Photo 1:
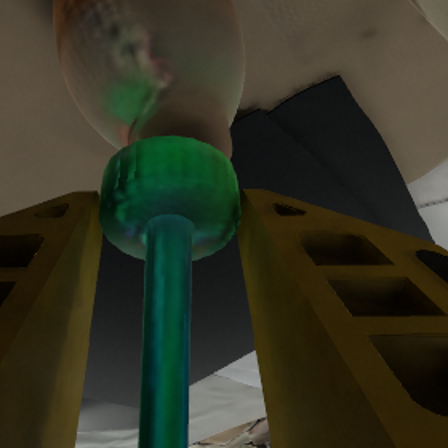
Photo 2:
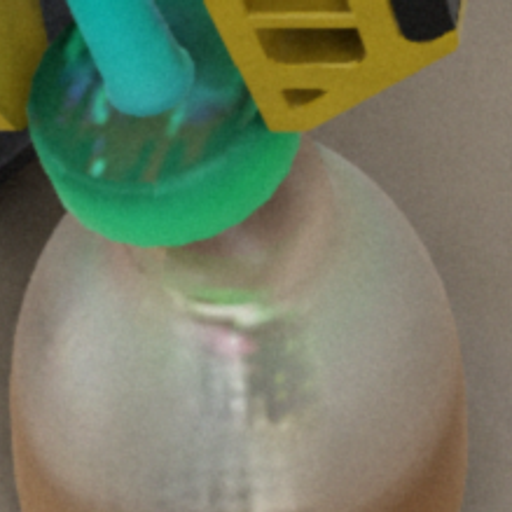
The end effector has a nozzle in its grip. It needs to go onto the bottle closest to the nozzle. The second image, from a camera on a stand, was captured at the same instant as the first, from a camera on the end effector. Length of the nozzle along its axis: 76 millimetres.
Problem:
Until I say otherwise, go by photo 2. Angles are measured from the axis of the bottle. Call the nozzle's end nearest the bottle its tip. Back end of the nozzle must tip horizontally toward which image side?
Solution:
Right

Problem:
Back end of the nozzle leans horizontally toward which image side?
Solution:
Left

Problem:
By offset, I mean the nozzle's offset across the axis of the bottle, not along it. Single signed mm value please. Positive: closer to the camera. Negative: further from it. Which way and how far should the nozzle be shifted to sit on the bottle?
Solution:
1.6

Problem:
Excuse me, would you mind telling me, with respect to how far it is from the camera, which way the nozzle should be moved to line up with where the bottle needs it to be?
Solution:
Nearer the camera

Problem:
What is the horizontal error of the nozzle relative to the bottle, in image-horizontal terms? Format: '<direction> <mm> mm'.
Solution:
left 5.6 mm

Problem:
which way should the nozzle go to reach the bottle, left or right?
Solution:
right

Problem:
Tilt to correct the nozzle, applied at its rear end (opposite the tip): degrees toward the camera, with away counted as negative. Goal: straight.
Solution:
2.2°

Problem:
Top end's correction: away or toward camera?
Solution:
toward
